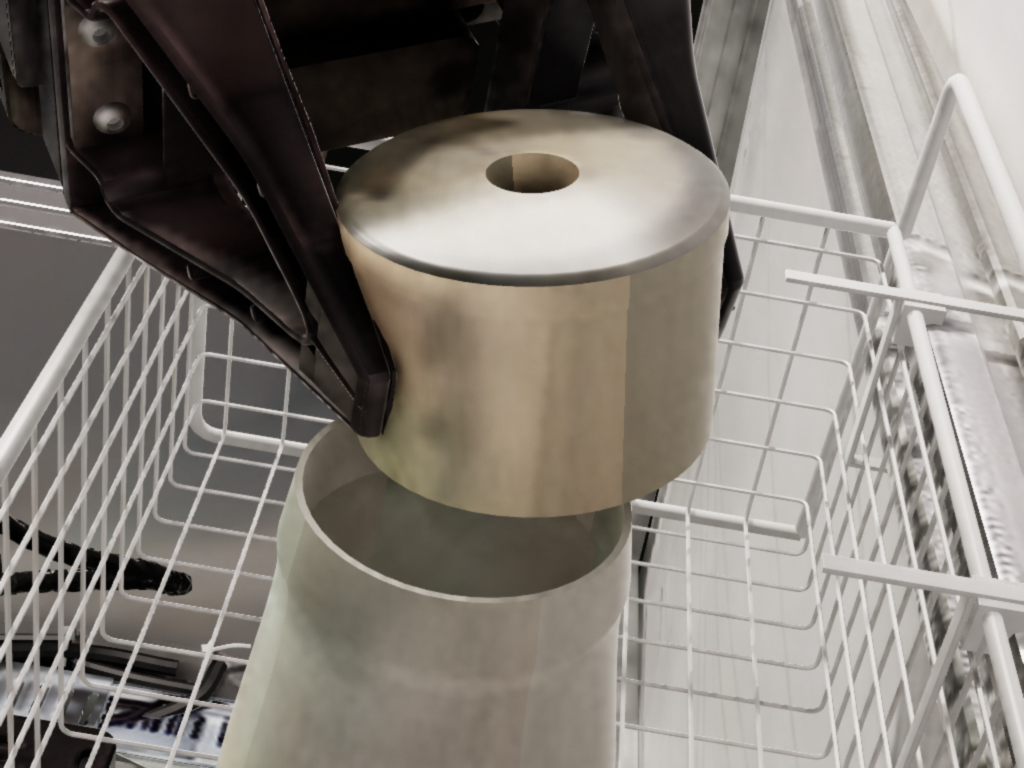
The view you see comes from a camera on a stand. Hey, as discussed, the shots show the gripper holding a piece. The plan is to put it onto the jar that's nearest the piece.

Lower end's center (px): (533, 409)
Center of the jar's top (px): (466, 489)
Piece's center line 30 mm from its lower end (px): (532, 216)
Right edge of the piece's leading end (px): (713, 417)
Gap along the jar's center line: 6.5 mm
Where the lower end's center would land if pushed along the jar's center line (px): (525, 446)

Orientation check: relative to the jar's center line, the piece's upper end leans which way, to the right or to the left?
Left

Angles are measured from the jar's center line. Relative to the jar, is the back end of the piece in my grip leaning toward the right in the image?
No

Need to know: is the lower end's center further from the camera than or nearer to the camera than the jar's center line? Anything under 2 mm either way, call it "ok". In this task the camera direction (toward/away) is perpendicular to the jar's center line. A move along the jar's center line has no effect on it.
Further

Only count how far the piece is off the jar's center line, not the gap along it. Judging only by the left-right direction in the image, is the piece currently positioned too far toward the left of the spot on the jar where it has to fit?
No

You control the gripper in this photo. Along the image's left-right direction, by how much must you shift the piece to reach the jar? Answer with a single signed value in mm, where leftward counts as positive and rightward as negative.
+7.0 mm
